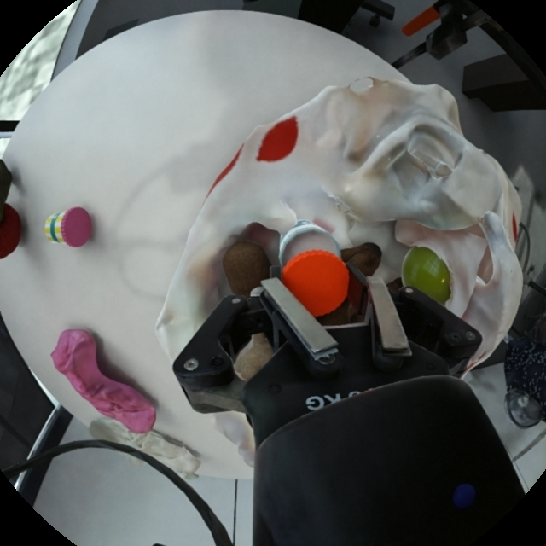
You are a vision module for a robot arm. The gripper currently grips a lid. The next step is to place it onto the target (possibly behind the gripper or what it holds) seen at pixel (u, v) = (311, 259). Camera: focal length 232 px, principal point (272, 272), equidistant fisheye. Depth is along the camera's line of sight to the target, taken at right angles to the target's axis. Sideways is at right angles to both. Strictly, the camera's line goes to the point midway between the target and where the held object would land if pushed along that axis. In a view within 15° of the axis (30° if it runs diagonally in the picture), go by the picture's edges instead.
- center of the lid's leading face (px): (314, 282)
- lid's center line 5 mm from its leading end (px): (315, 285)
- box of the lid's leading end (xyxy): [278, 249, 347, 311]
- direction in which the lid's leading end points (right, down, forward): [-0.02, -0.43, 0.90]
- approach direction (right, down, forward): [-0.03, -0.42, 0.91]
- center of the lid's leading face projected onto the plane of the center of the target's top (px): (313, 280)

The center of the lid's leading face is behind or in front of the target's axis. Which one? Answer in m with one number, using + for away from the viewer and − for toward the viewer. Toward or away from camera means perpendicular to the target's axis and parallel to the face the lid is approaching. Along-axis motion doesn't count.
0.0157

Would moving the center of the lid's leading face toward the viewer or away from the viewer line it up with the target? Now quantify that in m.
0.0157 m toward

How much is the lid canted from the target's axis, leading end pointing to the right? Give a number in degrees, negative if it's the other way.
1
